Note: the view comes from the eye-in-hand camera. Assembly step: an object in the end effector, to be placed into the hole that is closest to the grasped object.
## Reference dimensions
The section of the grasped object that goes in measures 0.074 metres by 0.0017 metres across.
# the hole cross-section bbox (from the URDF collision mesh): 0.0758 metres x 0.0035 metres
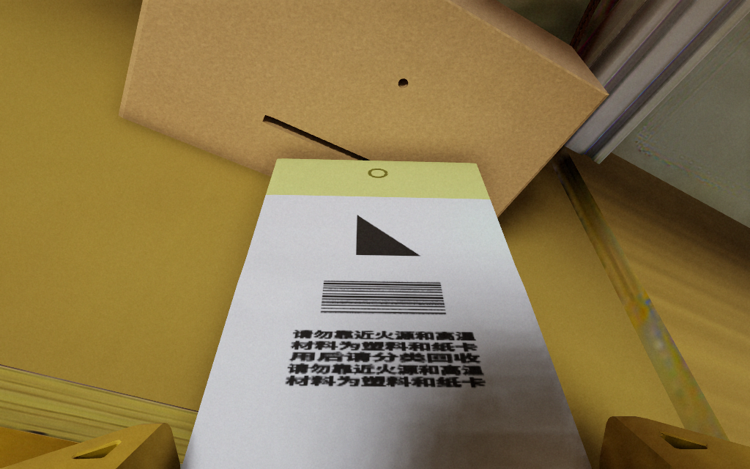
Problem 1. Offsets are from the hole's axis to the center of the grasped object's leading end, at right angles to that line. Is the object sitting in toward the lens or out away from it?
in
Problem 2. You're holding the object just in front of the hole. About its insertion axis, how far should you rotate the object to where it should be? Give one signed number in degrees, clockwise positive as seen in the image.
+26°
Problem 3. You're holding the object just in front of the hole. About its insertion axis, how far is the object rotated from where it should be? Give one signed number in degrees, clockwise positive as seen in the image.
-26°
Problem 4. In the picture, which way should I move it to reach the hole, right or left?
left
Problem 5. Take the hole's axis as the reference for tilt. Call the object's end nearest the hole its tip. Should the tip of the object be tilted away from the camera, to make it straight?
No
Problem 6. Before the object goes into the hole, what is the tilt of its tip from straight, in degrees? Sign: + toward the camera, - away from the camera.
-5°
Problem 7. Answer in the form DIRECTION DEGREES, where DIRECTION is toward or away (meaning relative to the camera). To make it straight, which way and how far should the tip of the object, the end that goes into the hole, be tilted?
toward 5
